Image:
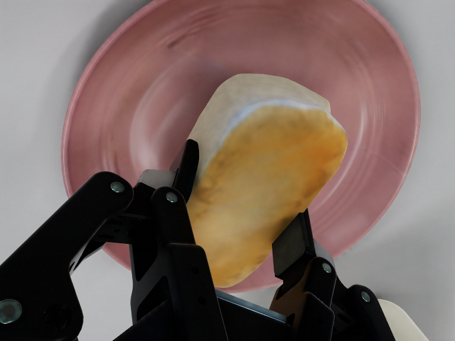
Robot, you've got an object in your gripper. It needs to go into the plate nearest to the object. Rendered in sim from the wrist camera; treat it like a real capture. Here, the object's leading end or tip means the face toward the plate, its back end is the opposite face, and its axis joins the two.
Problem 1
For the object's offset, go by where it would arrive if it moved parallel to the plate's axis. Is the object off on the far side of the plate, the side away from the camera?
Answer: No
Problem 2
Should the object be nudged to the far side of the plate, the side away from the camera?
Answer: Yes
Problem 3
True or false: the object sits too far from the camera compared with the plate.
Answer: False
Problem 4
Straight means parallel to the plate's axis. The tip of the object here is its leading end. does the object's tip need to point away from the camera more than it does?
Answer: yes
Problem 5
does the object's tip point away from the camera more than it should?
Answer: no
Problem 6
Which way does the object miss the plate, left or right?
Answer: left
